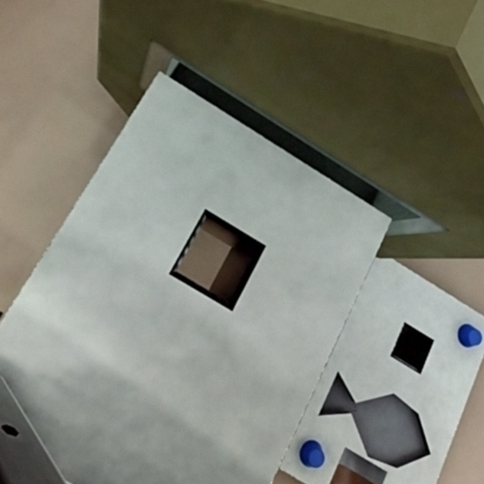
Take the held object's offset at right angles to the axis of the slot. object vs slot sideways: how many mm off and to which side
3.1 mm, left

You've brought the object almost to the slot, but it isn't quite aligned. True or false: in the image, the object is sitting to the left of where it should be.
True

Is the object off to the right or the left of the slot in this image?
The left

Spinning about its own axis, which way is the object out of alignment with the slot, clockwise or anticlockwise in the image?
It's out clockwise.

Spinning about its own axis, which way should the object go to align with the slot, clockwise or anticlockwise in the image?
It should go anticlockwise.

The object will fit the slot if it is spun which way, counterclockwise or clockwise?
counterclockwise

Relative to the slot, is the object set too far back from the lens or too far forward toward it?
Too far forward toward the lens, 3.9 mm.
